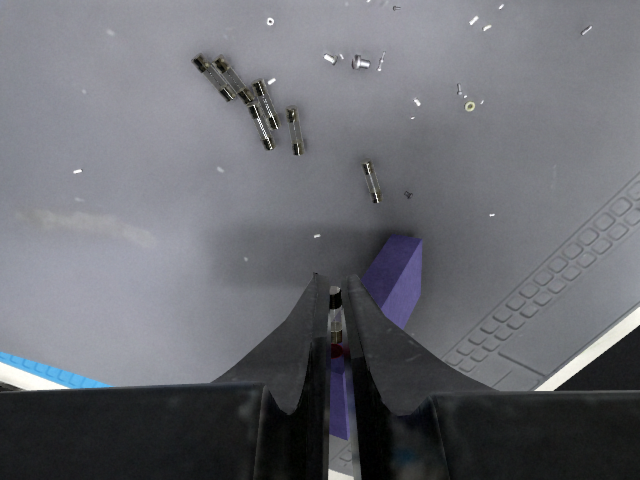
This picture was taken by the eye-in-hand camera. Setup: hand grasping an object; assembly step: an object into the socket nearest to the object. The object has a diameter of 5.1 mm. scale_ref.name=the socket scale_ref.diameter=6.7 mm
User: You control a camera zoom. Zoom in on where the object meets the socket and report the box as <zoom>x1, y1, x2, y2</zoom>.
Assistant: <zoom>270, 270, 390, 390</zoom>
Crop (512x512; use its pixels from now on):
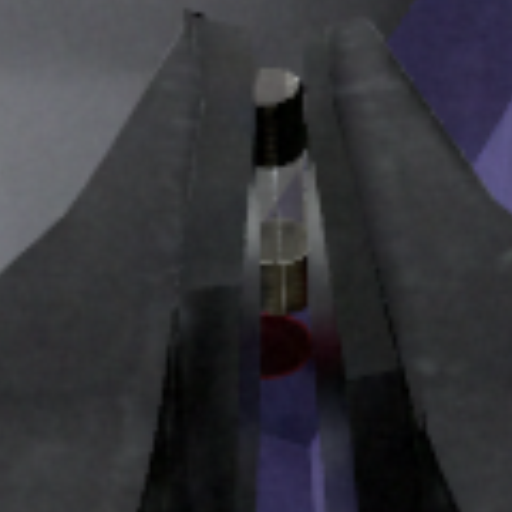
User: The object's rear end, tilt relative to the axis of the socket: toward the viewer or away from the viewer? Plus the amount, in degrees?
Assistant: 0°
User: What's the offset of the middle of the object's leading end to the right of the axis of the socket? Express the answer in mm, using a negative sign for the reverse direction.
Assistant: 1.5
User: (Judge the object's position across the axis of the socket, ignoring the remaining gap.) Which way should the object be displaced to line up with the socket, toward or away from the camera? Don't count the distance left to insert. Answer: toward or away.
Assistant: away
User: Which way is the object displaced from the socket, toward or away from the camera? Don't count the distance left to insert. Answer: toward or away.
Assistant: toward
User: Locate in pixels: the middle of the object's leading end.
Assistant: [282, 295]
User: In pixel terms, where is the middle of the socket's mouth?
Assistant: [266, 345]
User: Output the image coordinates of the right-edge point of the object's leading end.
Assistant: [316, 292]
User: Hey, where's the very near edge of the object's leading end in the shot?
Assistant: [284, 319]
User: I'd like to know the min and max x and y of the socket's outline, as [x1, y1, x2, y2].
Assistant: [224, 315, 309, 376]
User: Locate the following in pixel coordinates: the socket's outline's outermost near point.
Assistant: [269, 376]
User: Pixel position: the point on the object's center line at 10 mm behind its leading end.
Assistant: [274, 191]
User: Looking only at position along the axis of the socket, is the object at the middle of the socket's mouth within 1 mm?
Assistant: No
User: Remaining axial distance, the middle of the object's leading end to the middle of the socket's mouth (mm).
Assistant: 7.9 mm
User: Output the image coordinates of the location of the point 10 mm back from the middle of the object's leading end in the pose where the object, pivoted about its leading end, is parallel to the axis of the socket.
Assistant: [274, 191]
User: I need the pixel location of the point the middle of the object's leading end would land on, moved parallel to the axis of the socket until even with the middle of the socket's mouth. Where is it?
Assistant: [289, 372]
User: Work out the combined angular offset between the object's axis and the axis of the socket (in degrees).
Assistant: 0°
